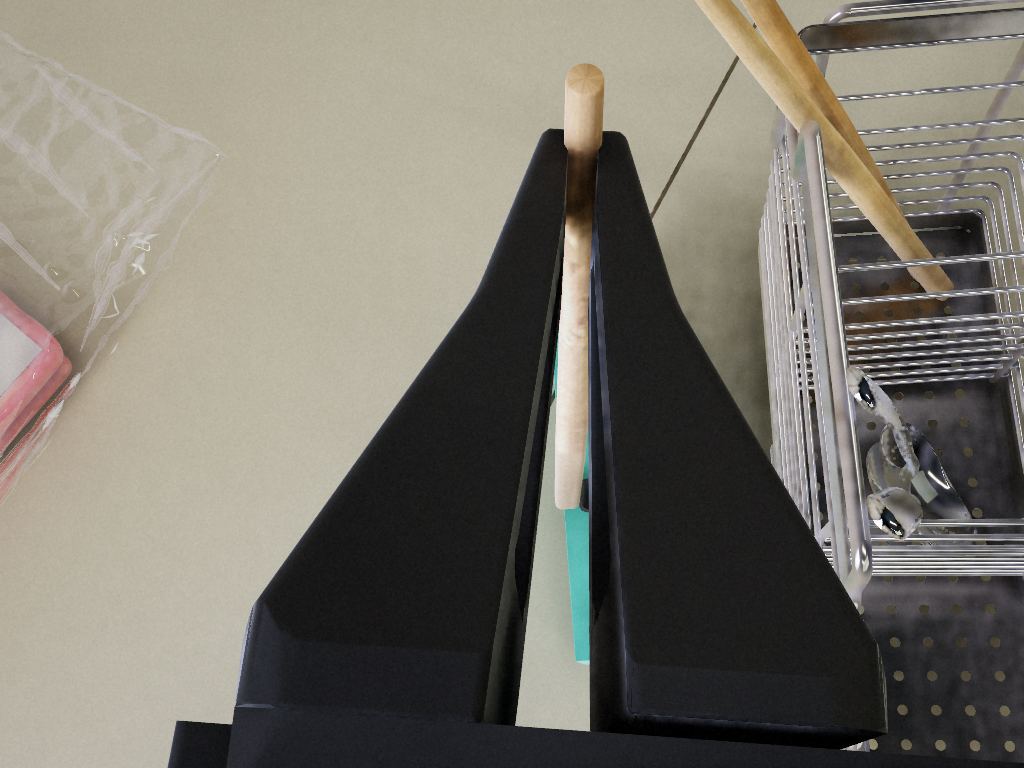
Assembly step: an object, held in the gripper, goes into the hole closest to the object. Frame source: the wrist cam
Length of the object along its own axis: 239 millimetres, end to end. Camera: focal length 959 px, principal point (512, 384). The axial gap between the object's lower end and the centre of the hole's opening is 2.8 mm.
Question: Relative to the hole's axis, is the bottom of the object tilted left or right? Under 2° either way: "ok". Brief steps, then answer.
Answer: Bottom at (567, 497)
50 mm back along its center line: (568, 464)
If it were straight, that would be at (548, 465)
The difference has a component of 19.8 px right
At about 3.31 px/mm, that's 19.8 / 3.31 = 6.0 mm
Its top leans asin(6.0 / 50) = 7° that way, so its bottom points left
Answer: Left
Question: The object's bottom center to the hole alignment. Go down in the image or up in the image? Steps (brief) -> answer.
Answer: Bottom at (567, 497), hole at (595, 494)
Gap along the axis ≈ 2.8 mm
Pushed straight in, it lands at (567, 499)
Its miss has a component of 3.4 px down in the image
Scale that way ≈ 2.81 px/mm
Offset = 3.4 / 2.81 = 1.2 mm
Answer: Up
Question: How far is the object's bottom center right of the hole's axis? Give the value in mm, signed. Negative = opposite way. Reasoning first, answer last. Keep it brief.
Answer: Bottom at (567, 497), hole at (595, 494)
Gap along the axis ≈ 2.8 mm
Pushed straight in, it lands at (567, 499)
Its miss has a component of 27.6 px left
Scale that way ≈ 2.84 px/mm
Offset = 27.6 / 2.84 = 9.7 mm
Answer: -9.7
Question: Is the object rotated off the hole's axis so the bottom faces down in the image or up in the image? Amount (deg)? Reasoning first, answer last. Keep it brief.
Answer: Bottom at (567, 497)
50 mm back along its center line: (568, 464)
If it were straight, that would be at (548, 465)
The difference has a component of 0.6 px up in the image
At about 3.26 px/mm, that's 0.6 / 3.26 = 0.2 mm
Its top leans asin(0.2 / 50) = 0° that way
Answer: 0°
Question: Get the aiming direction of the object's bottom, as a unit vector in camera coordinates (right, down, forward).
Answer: [0.05, 0.31, 0.95]
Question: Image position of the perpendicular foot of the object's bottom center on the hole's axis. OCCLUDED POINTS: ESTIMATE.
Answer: (594, 493)
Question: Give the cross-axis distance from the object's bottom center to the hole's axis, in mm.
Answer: 9.8 mm
